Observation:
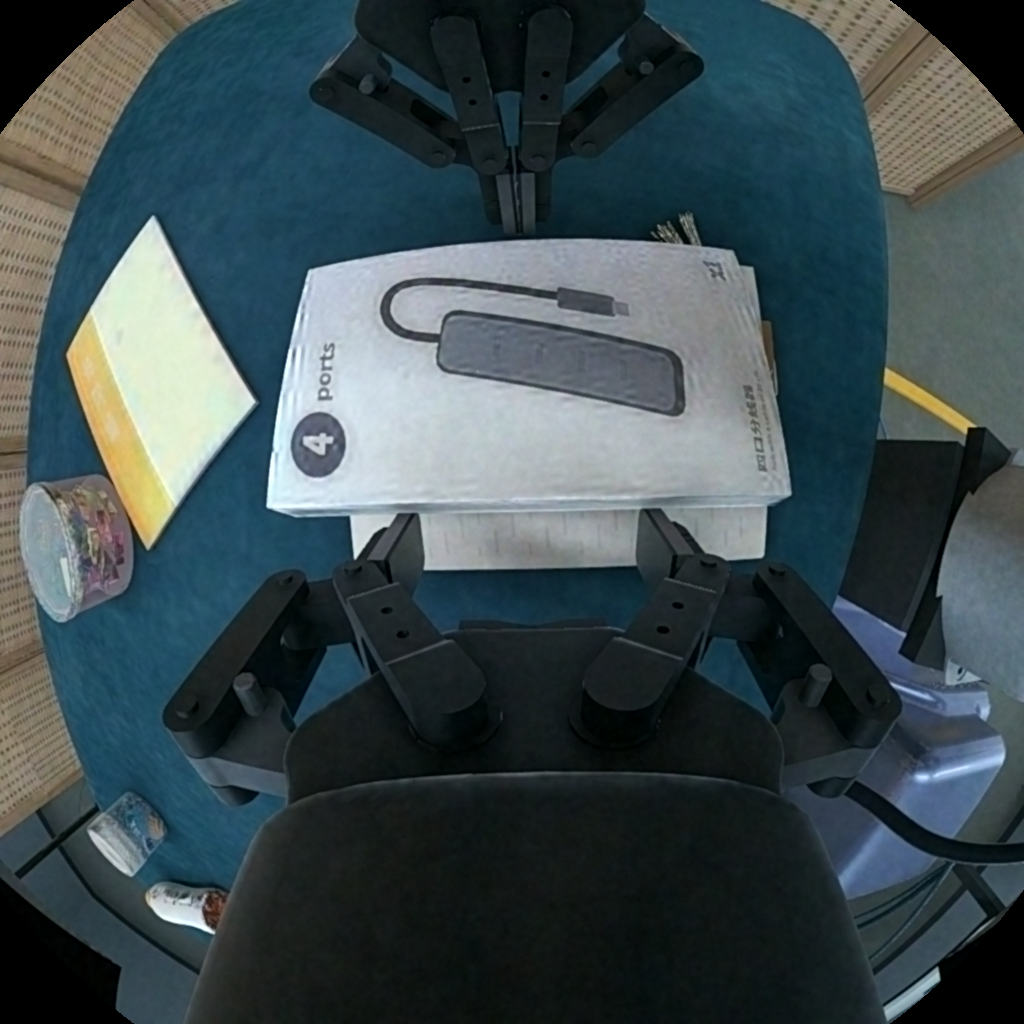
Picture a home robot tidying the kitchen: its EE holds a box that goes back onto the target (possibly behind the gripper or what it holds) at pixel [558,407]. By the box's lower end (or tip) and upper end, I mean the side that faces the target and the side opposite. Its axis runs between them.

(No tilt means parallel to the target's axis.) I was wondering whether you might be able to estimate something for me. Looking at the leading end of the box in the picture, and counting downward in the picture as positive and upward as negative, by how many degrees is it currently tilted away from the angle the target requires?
+18°
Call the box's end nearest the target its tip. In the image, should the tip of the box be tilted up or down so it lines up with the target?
up
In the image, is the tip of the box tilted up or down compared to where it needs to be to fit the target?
down
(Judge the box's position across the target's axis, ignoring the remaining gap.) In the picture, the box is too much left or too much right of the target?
Too much left
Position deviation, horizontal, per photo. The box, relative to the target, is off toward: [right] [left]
Left
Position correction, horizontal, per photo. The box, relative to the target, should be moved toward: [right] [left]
Right
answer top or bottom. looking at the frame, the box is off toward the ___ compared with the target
top
